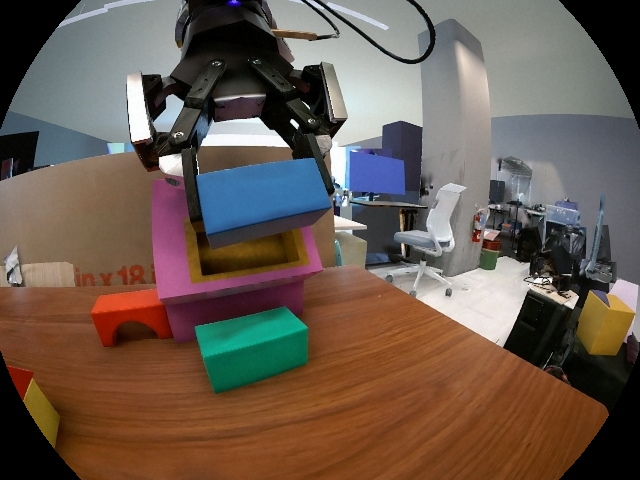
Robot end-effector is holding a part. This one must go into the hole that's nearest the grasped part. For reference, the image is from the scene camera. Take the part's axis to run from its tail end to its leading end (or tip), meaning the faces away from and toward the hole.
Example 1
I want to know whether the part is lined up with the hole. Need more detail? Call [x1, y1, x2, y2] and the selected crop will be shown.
[180, 120, 390, 330]
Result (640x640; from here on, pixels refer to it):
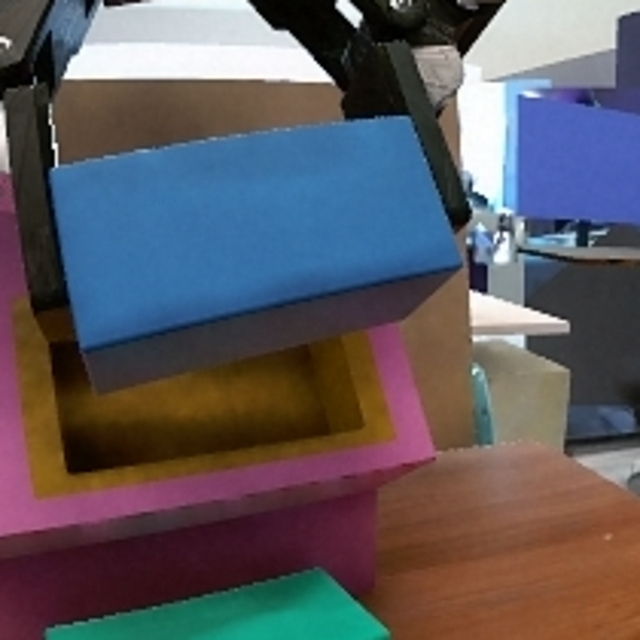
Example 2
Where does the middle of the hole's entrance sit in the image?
[209, 373]
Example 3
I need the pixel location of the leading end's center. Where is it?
[237, 282]
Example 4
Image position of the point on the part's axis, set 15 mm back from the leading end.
[248, 250]
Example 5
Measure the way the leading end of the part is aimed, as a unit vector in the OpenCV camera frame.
[-0.37, 0.25, 0.90]
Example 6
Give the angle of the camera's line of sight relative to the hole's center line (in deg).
25.0
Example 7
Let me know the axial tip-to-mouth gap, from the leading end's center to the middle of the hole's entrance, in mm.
21.0
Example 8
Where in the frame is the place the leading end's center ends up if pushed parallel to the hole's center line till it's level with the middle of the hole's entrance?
[209, 328]
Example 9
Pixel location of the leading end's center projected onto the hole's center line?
[238, 332]
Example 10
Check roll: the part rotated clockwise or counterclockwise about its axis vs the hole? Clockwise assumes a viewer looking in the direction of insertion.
Counterclockwise
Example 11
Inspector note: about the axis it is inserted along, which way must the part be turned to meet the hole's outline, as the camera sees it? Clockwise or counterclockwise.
clockwise
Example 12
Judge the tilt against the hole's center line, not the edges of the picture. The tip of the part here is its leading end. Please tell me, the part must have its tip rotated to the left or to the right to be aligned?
To the left.
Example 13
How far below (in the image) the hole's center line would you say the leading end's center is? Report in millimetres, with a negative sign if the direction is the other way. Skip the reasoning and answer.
-9.8
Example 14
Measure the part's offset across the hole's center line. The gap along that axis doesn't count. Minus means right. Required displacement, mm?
-1.4 mm
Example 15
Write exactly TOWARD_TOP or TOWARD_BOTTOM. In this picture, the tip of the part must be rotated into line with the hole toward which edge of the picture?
TOWARD_BOTTOM
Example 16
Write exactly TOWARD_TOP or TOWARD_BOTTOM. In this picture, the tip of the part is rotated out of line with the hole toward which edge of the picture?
TOWARD_TOP
